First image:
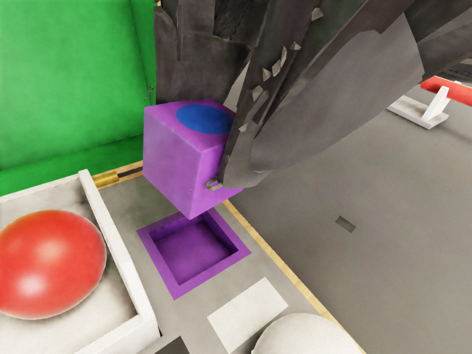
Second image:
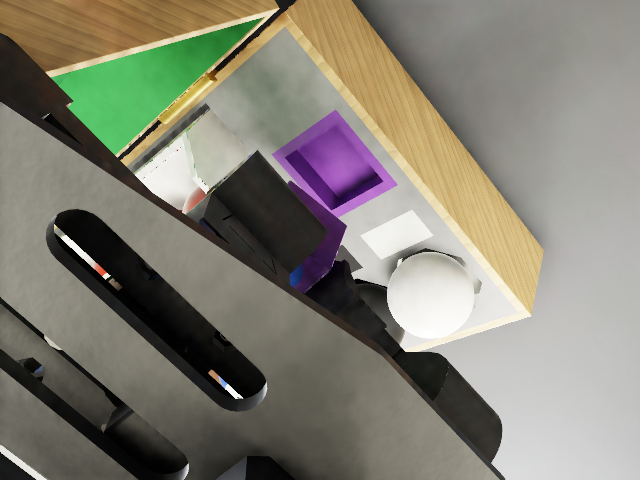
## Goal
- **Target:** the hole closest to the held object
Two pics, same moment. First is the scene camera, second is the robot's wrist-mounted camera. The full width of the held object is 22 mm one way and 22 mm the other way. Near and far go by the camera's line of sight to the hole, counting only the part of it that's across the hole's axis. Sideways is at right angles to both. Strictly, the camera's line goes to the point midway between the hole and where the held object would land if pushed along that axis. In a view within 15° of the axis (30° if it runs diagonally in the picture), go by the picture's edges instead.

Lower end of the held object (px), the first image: [194, 183]
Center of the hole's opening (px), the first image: [193, 241]
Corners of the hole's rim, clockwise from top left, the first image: [148, 232], [205, 207], [239, 251], [178, 286]
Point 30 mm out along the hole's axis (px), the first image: [193, 185]
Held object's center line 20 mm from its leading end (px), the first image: [204, 125]
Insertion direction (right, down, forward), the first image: [-0.10, 0.74, 0.67]
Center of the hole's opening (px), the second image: [333, 169]
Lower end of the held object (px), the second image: [298, 223]
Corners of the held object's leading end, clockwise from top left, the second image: [290, 178], [348, 225], [305, 265], [250, 222]
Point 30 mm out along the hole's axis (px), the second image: [298, 221]
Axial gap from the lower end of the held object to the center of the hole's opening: 30.9 mm
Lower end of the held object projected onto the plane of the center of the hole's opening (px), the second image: [334, 169]
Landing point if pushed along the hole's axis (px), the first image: [194, 241]
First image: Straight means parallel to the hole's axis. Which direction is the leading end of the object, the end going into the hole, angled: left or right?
left
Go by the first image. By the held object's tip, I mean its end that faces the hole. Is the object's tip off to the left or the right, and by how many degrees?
The left, 8°
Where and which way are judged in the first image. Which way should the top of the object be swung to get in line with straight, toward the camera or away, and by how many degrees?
Toward the camera, 3°
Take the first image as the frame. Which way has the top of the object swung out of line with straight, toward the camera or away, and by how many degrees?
Away from the camera, 3°
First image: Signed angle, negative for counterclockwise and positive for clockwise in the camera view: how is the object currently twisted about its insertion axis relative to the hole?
-11°
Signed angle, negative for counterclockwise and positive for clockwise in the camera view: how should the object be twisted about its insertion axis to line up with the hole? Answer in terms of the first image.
11°
